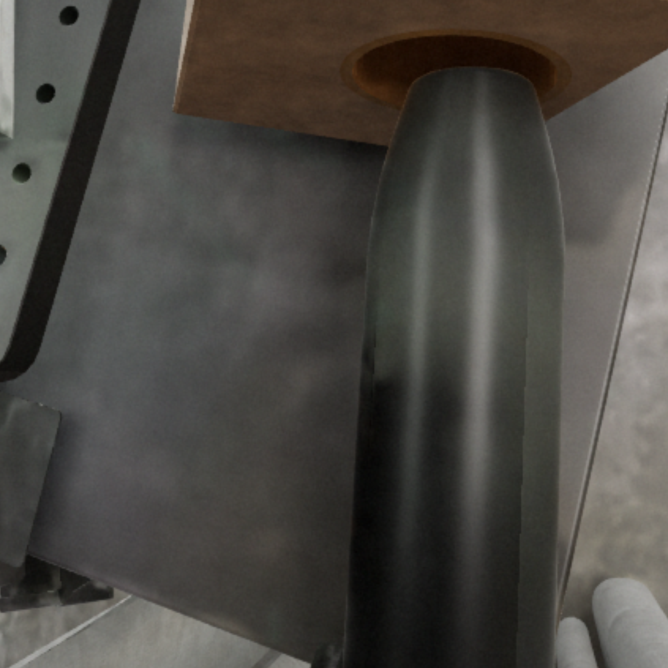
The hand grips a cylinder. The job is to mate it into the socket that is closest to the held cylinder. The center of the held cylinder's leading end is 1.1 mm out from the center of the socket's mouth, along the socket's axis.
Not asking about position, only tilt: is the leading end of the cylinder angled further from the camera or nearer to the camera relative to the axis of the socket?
Nearer
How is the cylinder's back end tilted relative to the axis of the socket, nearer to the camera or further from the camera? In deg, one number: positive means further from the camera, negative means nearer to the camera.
+4
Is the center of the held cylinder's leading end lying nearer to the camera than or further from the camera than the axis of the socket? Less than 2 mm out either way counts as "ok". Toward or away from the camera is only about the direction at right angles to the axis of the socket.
ok
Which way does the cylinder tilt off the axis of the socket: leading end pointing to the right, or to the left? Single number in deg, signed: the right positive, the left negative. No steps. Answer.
-1
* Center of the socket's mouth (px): [452, 78]
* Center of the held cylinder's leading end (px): [471, 82]
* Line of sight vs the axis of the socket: 68 degrees
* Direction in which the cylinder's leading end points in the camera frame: [0.07, -0.99, 0.11]
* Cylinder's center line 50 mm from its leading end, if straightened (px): [457, 325]
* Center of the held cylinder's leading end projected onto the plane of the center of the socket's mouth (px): [471, 77]
